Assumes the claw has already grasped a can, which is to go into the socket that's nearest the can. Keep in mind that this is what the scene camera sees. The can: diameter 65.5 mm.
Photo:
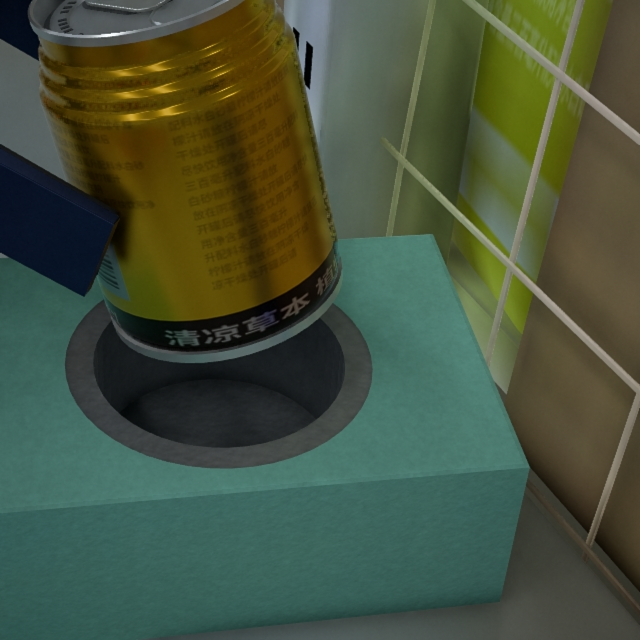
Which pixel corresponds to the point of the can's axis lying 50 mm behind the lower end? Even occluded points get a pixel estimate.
(185, 132)
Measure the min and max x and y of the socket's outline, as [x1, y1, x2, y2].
[93, 283, 344, 447]
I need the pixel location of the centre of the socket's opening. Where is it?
(220, 360)
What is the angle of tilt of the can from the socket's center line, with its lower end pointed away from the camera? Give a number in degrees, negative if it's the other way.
-5
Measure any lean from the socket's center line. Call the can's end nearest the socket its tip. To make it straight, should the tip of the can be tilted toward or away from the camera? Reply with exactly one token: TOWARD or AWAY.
AWAY
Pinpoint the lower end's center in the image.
(227, 292)
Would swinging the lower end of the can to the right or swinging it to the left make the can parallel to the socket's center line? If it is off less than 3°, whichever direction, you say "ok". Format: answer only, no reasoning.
Left
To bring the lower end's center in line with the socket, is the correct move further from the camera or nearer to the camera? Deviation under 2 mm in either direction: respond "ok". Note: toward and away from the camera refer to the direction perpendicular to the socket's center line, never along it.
Nearer
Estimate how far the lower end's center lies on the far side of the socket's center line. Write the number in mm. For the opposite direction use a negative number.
9
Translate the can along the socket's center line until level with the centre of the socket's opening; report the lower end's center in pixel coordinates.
(225, 339)
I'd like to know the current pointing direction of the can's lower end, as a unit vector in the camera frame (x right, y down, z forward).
[0.19, 0.81, 0.55]
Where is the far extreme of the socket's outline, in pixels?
(223, 283)
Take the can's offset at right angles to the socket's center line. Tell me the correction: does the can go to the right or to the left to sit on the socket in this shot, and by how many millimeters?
To the left, 1 millimeter
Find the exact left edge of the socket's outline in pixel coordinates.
(93, 355)
